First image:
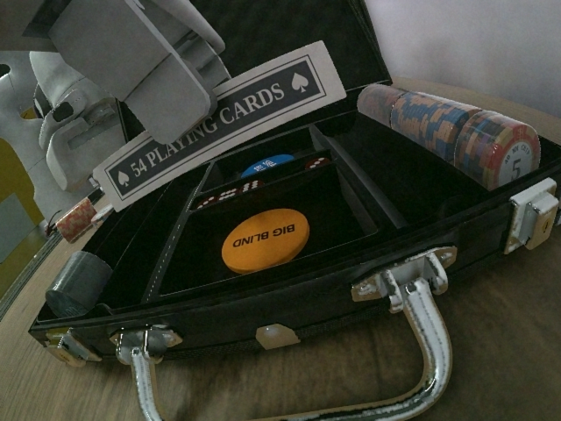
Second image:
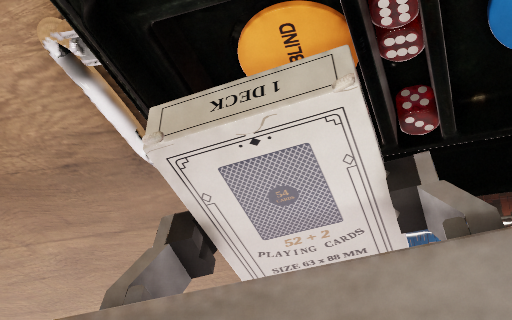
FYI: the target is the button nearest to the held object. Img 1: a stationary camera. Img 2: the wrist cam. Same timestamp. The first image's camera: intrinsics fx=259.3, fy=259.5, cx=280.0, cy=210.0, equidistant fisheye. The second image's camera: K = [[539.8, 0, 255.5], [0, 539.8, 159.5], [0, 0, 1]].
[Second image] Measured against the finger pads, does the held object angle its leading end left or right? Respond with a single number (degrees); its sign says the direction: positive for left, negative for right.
1.4

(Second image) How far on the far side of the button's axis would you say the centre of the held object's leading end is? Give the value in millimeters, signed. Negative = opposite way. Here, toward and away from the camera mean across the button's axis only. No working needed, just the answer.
6.3

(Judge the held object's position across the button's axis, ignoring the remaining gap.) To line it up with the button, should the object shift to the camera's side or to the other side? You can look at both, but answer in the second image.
the camera's side

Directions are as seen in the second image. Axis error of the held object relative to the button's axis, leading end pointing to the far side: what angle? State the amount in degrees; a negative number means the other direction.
7.1

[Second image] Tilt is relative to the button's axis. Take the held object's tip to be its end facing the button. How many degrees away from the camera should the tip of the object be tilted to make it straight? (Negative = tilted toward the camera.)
-7.1°
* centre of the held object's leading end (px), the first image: (230, 142)
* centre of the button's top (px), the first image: (262, 235)
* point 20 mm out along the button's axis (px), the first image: (247, 204)
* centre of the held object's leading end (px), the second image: (290, 171)
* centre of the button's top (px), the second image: (298, 56)
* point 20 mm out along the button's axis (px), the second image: (297, 92)
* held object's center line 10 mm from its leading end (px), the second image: (292, 192)
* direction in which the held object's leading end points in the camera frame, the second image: [-0.02, -0.72, 0.69]
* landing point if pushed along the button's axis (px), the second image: (293, 68)
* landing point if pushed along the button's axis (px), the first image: (272, 236)
